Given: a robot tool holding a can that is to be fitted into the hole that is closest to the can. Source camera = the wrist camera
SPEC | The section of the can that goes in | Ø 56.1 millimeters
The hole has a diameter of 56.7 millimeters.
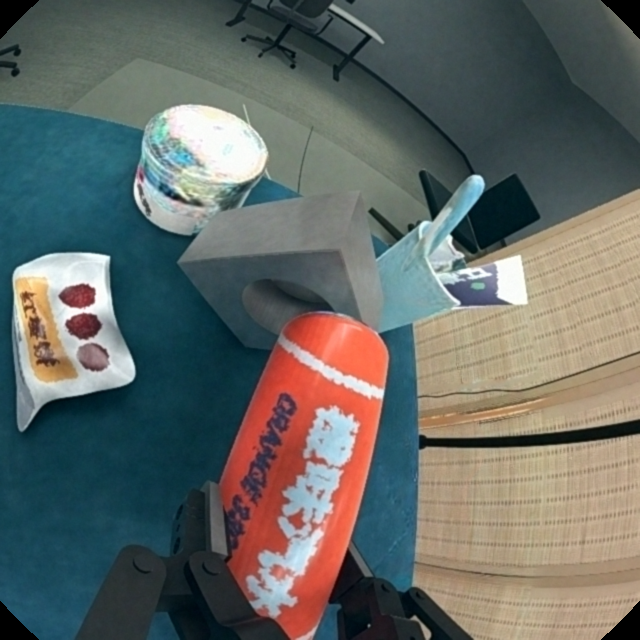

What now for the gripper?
Shift the can 2.8 cm to the left and 1.1 cm further from the camera. Then push it straight in.
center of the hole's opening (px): (289, 314)
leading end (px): (336, 341)
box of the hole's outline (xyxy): [242, 278, 338, 342]
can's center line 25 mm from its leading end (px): (323, 385)
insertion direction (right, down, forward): [0.26, -0.80, 0.54]
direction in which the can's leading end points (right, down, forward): [0.27, -0.79, 0.55]
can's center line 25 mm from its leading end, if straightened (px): (323, 386)
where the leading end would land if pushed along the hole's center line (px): (342, 321)
